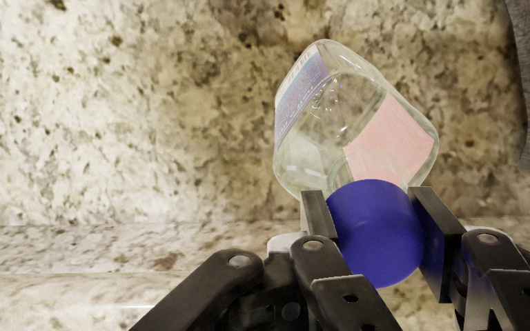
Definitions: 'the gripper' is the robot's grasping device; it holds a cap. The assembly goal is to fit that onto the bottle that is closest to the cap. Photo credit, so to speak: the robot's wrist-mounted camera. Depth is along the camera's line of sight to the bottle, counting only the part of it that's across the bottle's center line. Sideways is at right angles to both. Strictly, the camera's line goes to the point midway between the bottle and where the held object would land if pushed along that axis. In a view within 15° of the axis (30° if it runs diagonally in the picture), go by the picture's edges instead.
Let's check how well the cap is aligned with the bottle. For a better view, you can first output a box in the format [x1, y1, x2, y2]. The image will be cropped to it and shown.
[240, 110, 440, 310]
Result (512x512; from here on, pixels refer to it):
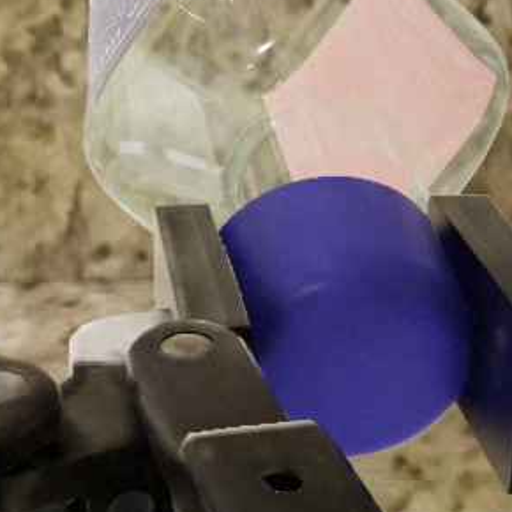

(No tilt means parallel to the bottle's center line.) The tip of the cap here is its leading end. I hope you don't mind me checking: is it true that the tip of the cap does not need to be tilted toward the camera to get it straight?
Yes

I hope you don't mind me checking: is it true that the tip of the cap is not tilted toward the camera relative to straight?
No

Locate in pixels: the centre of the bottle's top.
[343, 237]

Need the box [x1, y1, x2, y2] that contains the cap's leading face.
[200, 174, 441, 366]

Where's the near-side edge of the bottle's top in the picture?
[313, 155]

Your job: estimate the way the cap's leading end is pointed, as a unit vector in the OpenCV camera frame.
[-0.02, -0.52, 0.85]

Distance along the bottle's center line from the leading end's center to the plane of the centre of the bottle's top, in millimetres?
8.7 mm

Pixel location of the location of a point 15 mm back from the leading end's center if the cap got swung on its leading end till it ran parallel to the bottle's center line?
[340, 332]

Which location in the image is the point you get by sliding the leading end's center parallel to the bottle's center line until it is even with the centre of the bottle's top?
[310, 246]
